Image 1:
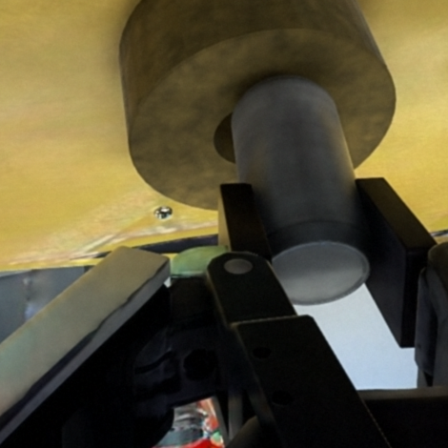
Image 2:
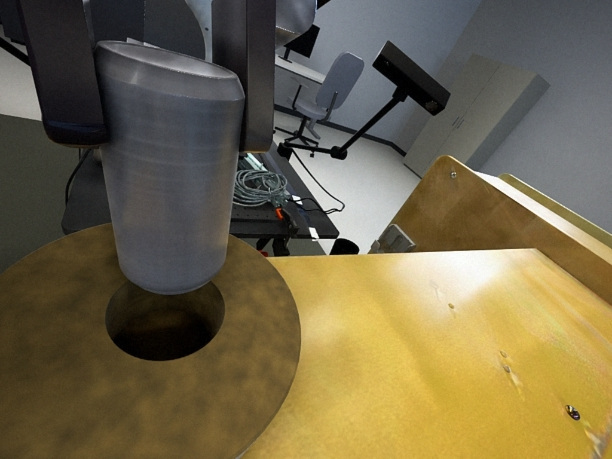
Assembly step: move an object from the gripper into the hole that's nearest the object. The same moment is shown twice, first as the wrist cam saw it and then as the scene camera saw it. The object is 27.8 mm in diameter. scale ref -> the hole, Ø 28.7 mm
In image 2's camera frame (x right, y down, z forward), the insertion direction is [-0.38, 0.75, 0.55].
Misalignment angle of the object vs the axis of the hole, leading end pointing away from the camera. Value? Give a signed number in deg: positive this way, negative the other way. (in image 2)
-3.7
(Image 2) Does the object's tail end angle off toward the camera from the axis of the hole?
No
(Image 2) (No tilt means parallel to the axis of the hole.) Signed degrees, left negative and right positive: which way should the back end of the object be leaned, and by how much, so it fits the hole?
+7.0°
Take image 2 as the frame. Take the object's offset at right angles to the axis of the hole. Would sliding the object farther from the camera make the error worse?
Yes
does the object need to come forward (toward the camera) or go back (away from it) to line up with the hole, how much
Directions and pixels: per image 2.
forward, 13.3 mm
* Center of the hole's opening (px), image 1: (263, 134)
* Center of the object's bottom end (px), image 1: (281, 109)
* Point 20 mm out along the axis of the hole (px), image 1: (278, 190)
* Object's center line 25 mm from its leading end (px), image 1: (295, 177)
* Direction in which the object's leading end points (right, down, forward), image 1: [-0.04, -0.69, 0.72]
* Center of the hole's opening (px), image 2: (171, 307)
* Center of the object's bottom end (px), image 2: (176, 263)
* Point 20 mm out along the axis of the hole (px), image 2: (180, 257)
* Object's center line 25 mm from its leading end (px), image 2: (175, 191)
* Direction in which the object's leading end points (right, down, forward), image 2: [-0.26, 0.80, 0.54]
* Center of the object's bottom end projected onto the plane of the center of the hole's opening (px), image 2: (175, 270)
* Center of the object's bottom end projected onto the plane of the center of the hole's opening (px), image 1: (279, 101)
